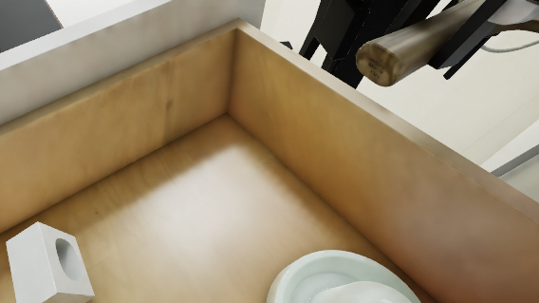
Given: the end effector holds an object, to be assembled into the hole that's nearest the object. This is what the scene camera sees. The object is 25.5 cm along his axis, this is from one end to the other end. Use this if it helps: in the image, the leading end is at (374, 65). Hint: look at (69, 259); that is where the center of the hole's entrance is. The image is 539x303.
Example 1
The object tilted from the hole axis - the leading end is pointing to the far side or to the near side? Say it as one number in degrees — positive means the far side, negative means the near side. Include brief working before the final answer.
Leading end at (374, 65)
50 mm back along its center line: (444, 32)
If it were straight, that would be at (445, 21)
The difference has a component of 5.2 px to the far side
At about 1.96 px/mm, that's 5.2 / 1.96 = 2.7 mm
Its back end leans asin(2.7 / 50) = 3° that way, so its leading end points to the near side
So: -3

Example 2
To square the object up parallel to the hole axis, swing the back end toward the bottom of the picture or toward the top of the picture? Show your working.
Leading end at (374, 65)
50 mm back along its center line: (444, 32)
If it were straight, that would be at (445, 21)
The difference has a component of 9.8 px toward the bottom of the picture
At about 1.6 px/mm, that's 9.8 / 1.6 = 6.1 mm
Its back end leans asin(6.1 / 50) = 7° that way, so its leading end points toward the top of the picture
So: Up

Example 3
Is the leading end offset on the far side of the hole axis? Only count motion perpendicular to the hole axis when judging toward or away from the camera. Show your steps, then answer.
Leading end at (374, 65), hole at (69, 259)
Gap along the axis ≈ 234.1 mm
Pushed straight in, it lands at (68, 261)
Its miss has a component of 2.2 px to the near side
Scale that way ≈ 0.77 px/mm
Offset = 2.2 / 0.77 = 2.9 mm
So: No

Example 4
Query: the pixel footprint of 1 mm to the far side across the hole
0.8
